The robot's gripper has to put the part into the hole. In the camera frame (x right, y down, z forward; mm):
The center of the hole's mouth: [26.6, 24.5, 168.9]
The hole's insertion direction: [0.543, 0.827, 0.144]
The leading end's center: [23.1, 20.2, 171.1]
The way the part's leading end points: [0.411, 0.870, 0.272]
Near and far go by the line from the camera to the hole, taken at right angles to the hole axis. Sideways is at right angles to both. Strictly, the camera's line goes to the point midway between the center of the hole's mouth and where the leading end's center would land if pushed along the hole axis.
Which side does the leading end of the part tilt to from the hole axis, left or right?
left
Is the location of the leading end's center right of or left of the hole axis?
left
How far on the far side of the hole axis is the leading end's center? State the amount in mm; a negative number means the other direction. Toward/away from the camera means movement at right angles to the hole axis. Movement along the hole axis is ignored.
3
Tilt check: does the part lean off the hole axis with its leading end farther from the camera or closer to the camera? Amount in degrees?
farther, 7°
